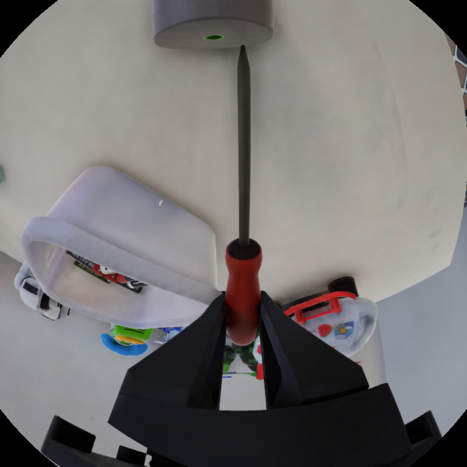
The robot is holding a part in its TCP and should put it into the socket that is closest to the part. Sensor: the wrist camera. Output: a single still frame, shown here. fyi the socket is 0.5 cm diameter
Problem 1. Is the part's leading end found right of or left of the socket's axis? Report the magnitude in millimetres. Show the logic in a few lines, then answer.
Leading end at (242, 45), socket at (213, 37)
Gap along the axis ≈ 2.6 mm
Pushed straight in, it lands at (242, 37)
Its miss has a component of 28.9 px right
Scale that way ≈ 3.54 px/mm
Offset = 28.9 / 3.54 = 8.2 mm
Final answer: Right, 8.2 mm

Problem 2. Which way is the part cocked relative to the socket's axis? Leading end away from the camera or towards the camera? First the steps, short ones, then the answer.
Leading end at (242, 45)
50 mm back along its center line: (244, 196)
If it were straight, that would be at (244, 190)
The difference has a component of 6.7 px towards the camera
At about 1.35 px/mm, that's 6.7 / 1.35 = 5.0 mm
Its rear end leans asin(5.0 / 50) = 6° that way, so its leading end points away from the camera
Final answer: Away
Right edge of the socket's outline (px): (222, 36)
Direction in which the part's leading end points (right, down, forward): [-0.02, -0.83, -0.56]
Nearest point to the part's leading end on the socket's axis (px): (214, 45)
